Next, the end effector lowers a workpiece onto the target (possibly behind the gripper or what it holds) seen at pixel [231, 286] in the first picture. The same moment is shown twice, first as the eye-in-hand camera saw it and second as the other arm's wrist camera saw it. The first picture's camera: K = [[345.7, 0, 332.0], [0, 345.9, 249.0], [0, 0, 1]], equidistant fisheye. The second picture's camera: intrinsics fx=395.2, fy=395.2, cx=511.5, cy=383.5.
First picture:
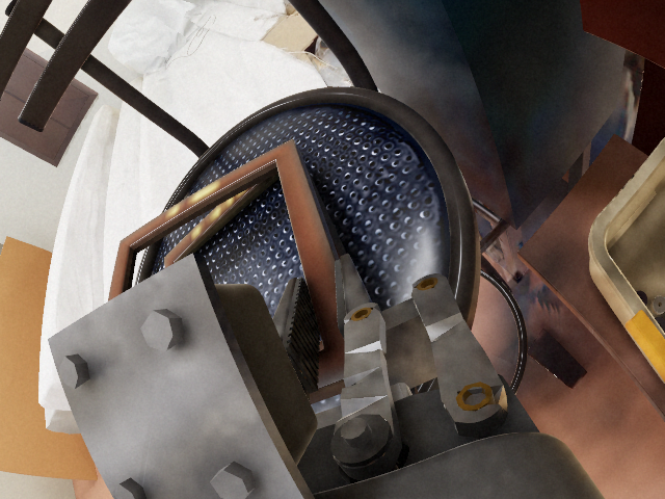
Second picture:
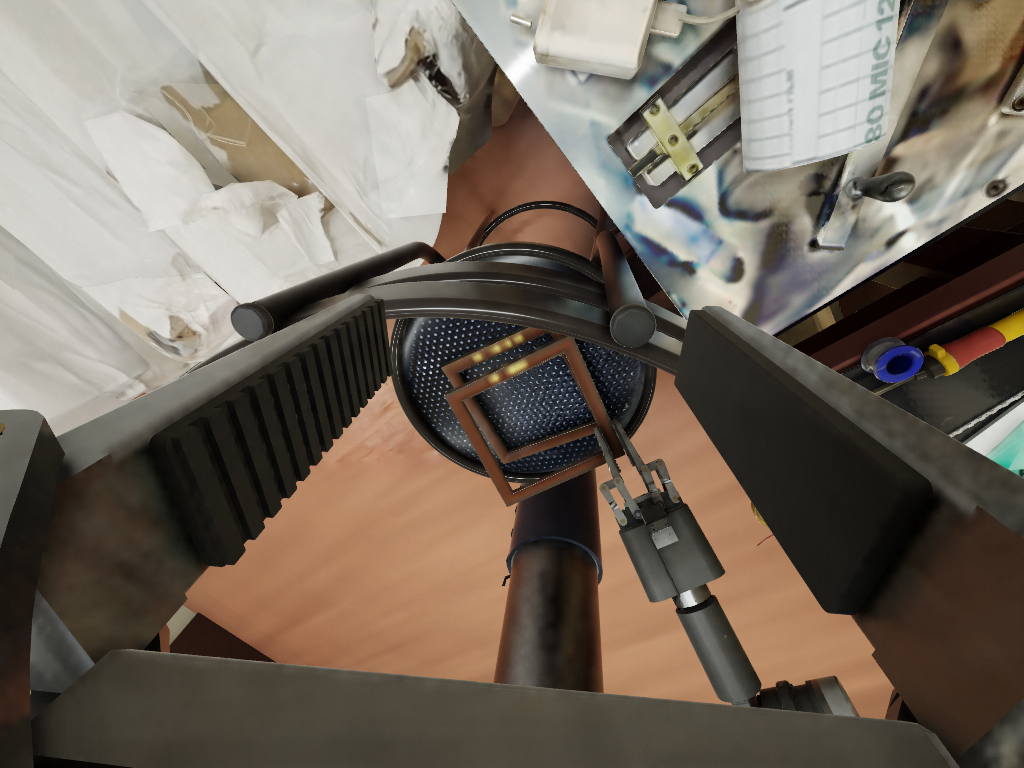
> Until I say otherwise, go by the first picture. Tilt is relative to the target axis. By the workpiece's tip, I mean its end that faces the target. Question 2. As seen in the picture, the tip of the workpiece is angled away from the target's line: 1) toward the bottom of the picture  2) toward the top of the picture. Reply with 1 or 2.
1

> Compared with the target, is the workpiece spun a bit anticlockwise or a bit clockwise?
clockwise

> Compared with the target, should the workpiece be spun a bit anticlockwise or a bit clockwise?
anticlockwise

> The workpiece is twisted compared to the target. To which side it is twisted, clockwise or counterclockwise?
Clockwise

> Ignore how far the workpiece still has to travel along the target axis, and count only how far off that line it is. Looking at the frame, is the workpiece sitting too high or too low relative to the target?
Too low

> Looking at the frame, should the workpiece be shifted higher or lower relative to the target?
Higher

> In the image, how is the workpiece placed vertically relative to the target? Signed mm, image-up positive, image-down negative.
-10.6 mm

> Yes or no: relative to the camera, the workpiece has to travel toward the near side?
No

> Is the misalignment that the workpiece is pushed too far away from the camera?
No

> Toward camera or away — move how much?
20.7 mm away from the camera.

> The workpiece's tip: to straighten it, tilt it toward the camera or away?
Toward, by 6°.
